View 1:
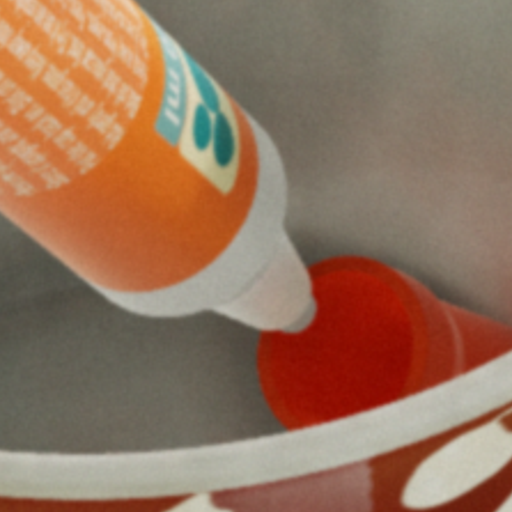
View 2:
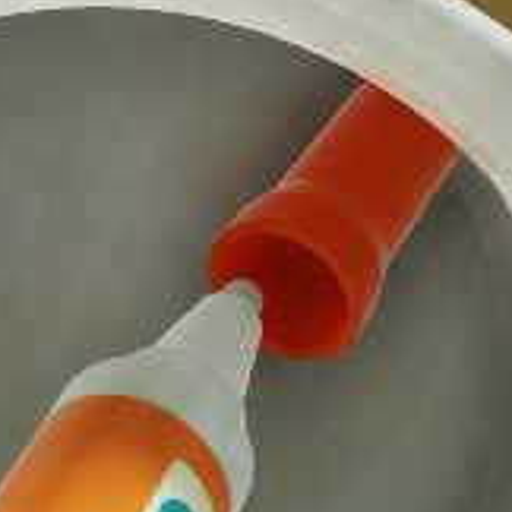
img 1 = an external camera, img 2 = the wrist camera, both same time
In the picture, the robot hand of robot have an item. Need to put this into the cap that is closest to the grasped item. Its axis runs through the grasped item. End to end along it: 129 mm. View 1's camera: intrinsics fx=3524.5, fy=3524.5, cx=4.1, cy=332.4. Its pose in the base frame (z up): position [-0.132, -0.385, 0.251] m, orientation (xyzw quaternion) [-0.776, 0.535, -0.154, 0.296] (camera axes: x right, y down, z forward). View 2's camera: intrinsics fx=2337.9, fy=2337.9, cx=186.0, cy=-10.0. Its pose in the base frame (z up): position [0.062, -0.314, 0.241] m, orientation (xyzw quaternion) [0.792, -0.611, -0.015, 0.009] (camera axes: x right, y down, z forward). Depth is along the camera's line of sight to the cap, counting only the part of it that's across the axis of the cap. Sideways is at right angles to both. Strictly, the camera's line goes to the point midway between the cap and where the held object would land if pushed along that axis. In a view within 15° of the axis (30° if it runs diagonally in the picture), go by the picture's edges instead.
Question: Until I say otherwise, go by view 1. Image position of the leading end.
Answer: (297, 313)
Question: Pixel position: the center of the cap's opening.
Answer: (340, 351)
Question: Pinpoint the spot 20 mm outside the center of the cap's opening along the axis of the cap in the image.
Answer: (209, 314)
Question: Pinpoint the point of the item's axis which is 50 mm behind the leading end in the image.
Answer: (35, 80)
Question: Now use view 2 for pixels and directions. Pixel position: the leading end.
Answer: (245, 293)
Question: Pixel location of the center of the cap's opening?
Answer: (283, 292)
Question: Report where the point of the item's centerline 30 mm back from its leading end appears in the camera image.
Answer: (131, 484)
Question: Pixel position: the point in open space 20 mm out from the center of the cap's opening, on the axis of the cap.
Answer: (180, 433)
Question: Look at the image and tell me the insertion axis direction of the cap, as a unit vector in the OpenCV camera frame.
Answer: [0.46, -0.49, 0.74]
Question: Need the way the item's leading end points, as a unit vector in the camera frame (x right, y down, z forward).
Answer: [0.32, -0.38, 0.87]
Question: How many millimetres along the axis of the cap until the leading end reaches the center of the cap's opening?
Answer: 4.2 mm
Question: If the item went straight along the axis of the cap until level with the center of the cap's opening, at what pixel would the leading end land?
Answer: (266, 266)
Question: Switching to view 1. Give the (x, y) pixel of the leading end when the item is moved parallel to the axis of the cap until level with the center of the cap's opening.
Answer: (323, 321)
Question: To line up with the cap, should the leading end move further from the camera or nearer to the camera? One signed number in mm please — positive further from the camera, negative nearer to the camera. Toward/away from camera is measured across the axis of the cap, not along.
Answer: -2.2
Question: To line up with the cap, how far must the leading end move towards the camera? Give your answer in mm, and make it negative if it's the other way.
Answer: +2.2
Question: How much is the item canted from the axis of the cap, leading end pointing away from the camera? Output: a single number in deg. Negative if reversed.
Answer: +6.1
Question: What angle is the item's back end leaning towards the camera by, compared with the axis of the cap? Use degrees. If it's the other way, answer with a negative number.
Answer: +6.1
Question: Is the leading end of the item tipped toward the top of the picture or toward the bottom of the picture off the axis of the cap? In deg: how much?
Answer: down, 11.4°
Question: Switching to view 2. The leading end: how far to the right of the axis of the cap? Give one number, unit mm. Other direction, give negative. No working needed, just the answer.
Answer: -2.6
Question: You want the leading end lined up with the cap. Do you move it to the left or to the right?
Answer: right
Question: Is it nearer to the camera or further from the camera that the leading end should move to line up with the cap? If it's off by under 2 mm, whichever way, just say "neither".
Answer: neither
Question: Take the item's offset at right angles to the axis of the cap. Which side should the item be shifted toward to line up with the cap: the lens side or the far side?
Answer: the far side
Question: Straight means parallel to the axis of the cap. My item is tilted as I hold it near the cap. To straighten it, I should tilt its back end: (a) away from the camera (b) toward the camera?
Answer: a
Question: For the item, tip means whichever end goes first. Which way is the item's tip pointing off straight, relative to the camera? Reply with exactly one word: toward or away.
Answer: away
